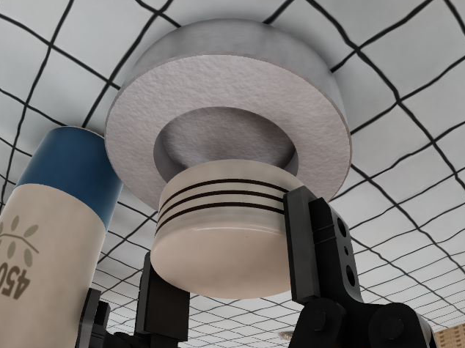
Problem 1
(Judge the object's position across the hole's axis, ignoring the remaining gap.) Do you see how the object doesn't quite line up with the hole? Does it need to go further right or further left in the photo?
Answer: It needs to go further left.

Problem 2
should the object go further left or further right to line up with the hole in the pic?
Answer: further left

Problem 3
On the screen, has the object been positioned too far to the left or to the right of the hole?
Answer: It has been positioned too far to the right.

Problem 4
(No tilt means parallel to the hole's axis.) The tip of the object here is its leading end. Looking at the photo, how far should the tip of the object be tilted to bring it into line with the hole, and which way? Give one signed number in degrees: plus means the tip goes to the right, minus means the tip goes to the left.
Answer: 4°

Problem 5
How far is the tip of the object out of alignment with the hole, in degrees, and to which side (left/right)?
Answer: 4 degrees, left
